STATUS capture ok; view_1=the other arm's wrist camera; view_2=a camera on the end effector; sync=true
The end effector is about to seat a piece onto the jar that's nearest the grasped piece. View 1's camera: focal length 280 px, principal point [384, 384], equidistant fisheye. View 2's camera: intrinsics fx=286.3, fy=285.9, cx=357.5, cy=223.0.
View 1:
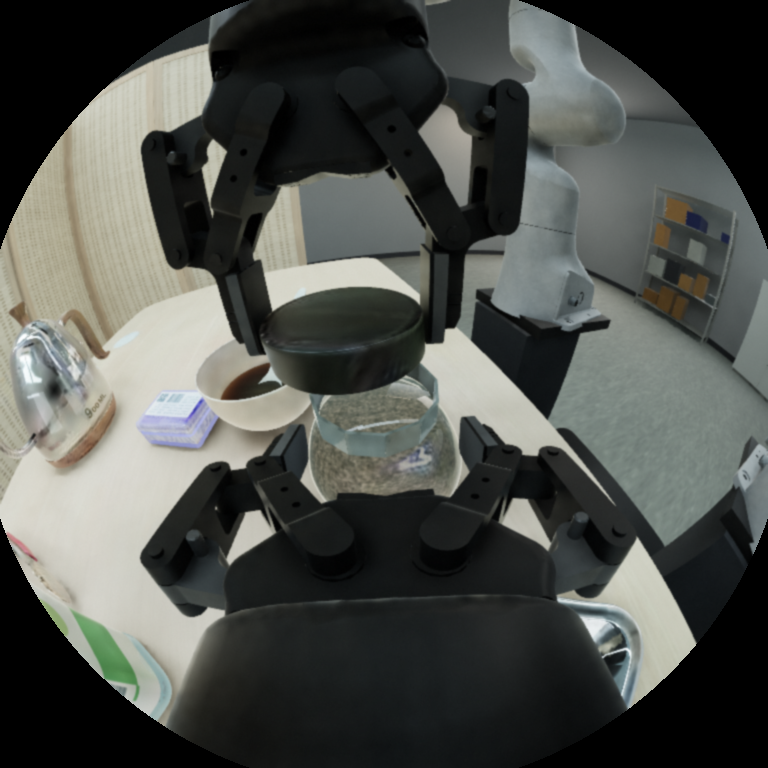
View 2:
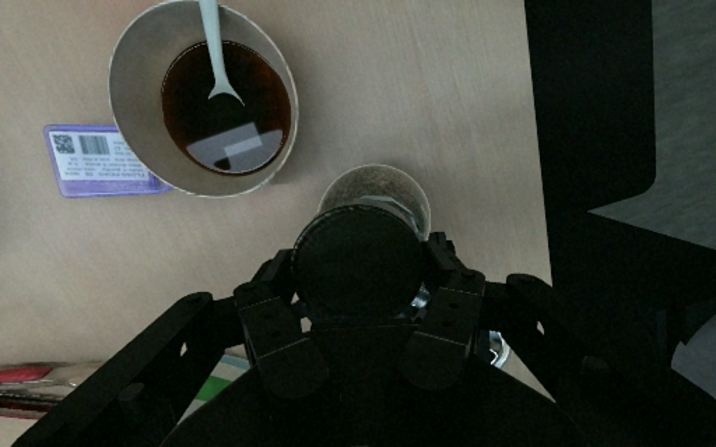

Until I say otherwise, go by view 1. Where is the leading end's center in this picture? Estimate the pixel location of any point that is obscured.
[347, 346]
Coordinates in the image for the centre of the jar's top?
[374, 387]
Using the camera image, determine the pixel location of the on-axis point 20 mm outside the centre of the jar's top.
[371, 350]
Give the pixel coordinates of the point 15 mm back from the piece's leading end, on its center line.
[343, 315]
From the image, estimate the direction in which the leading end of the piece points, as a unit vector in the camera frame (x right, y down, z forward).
[0.04, 0.80, 0.60]
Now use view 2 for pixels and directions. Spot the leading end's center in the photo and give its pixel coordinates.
[359, 257]
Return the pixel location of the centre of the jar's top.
[375, 247]
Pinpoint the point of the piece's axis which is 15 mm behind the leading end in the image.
[360, 269]
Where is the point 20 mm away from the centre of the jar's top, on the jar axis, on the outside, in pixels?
[378, 260]
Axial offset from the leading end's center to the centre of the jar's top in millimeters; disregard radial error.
20.8 mm
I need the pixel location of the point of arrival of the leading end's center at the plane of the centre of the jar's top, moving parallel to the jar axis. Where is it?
[358, 244]
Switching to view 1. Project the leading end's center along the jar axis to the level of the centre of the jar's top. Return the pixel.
[351, 384]
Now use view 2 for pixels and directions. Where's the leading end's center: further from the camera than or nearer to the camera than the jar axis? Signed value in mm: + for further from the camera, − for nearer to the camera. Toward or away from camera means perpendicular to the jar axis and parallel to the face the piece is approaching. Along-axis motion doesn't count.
-3.8
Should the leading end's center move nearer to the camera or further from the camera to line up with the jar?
further
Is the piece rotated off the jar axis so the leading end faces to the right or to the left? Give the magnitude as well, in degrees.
0 degrees
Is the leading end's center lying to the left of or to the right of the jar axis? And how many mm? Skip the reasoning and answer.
left, 10.2 mm
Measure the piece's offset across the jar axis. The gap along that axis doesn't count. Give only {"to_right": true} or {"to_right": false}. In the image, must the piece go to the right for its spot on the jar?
{"to_right": true}
